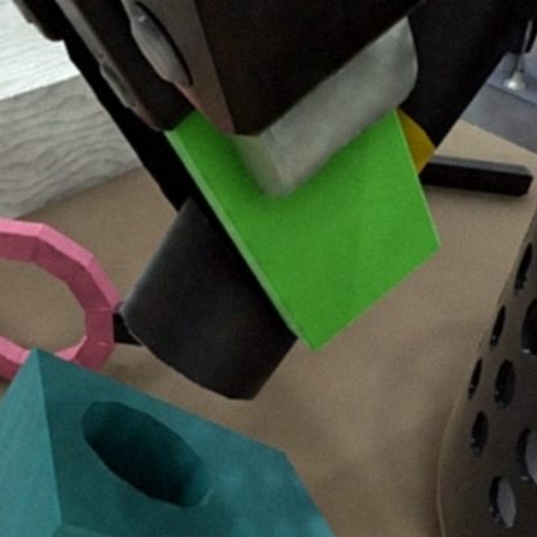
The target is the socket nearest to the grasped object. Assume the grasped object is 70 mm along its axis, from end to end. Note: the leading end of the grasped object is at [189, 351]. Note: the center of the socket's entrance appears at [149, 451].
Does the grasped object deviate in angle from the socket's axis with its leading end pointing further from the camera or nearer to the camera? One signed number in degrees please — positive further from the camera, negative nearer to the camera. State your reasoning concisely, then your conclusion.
If it were straight, the grasped object would be seen about 73° from end-on
It's seen about 74° from end-on
Its rear end leans 74 - 73 = 1° further from the camera, so its leading end points nearer to the camera
Answer: -1
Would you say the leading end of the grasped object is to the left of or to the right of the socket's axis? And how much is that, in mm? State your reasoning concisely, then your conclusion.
Leading end at [189, 351], socket at [149, 451]
Gap along the axis ≈ 19.3 mm
Pushed straight in, it lands at [129, 437]
Its miss has a component of 24.5 px to the left
Scale that way ≈ 5.71 px/mm
Offset = 24.5 / 5.71 = 4.3 mm
Answer: left, 4.3 mm
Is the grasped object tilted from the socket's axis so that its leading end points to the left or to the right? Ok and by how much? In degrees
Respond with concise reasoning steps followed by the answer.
Leading end at [189, 351]
50 mm back along its center line: [377, 72]
If it were straight, that would be at [384, 76]
The difference has a component of 8.2 px to the left
At about 7.06 px/mm, that's 8.2 / 7.06 = 1.2 mm
Its rear end leans asin(1.2 / 50) = 1° that way, so its leading end points to the right
Answer: right, 1°
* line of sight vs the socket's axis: 64°
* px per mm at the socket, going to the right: 5.7
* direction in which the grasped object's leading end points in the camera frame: [-0.56, 0.77, 0.30]
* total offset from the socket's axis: 4.3 mm
